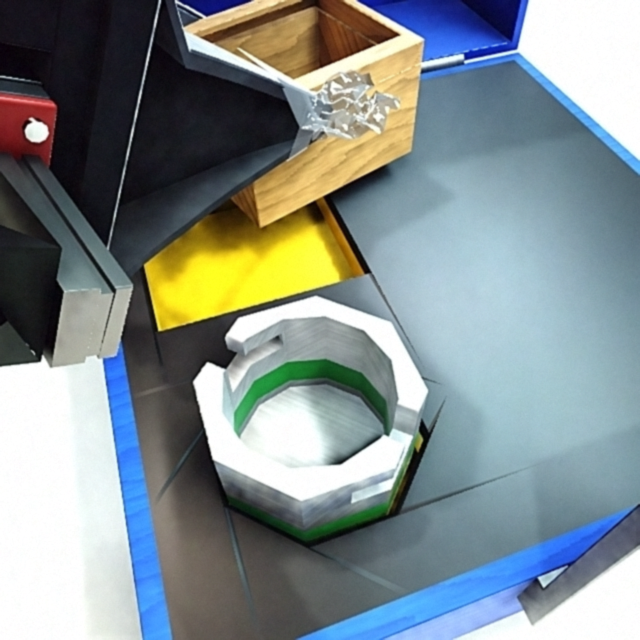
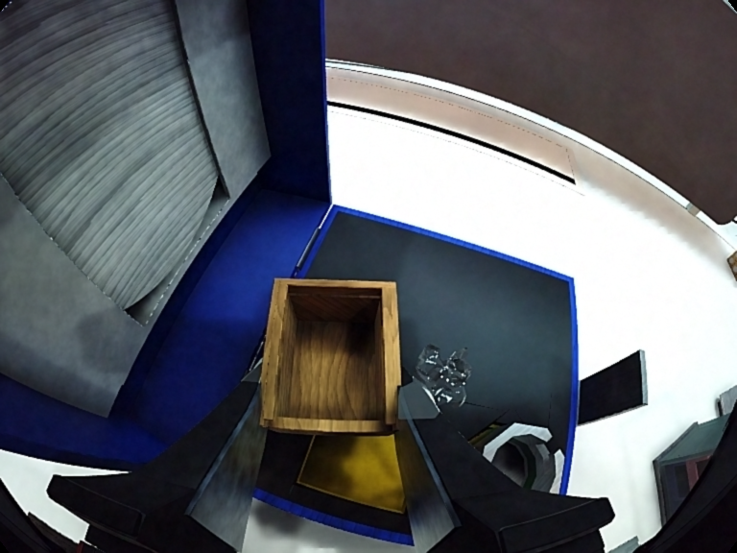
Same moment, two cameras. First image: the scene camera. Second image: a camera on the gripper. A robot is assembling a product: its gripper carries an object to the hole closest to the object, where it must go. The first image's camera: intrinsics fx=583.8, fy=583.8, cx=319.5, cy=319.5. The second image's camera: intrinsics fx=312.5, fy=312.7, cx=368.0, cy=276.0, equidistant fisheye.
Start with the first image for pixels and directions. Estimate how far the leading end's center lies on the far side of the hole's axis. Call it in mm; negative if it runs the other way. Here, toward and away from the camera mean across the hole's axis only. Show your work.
Leading end at (293, 149), hole at (241, 237)
Gap along the axis ≈ 7.6 mm
Pushed straight in, it lands at (295, 169)
Its miss has a component of 62.1 px further from the camera
Scale that way ≈ 2.23 px/mm
Offset = 62.1 / 2.23 = 27.8 mm
So: 27.8

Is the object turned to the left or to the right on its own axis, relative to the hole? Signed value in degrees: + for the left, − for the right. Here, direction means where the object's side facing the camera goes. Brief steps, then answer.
Across its leading end, its midline runs from (216, 185) to (363, 116)
Matched to the hole, that would run from (206, 169) to (376, 129)
So it's rolled about 17° to the right
So: -17

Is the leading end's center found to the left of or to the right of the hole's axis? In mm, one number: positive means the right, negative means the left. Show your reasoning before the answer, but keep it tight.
Leading end at (293, 149), hole at (241, 237)
Gap along the axis ≈ 7.6 mm
Pushed straight in, it lands at (295, 169)
Its miss has a component of 60.2 px to the right
Scale that way ≈ 3.37 px/mm
Offset = 60.2 / 3.37 = 17.9 mm
So: 17.9

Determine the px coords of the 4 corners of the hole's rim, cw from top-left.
(126, 206), (310, 163), (370, 272), (154, 332)

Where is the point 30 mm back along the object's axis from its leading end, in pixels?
(286, 52)

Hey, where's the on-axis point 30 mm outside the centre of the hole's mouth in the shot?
(226, 147)

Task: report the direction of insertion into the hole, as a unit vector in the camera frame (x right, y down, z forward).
[0.02, 0.61, 0.79]

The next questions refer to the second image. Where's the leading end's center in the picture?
(334, 373)

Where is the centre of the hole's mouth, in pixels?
(369, 442)

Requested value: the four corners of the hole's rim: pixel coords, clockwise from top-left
(335, 366), (438, 396), (406, 516), (293, 484)

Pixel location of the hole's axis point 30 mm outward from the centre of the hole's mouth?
(376, 439)

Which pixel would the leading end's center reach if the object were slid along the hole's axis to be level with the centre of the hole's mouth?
(334, 378)

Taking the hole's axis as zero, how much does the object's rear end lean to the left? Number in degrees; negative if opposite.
0

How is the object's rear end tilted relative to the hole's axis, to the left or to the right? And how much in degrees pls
0°
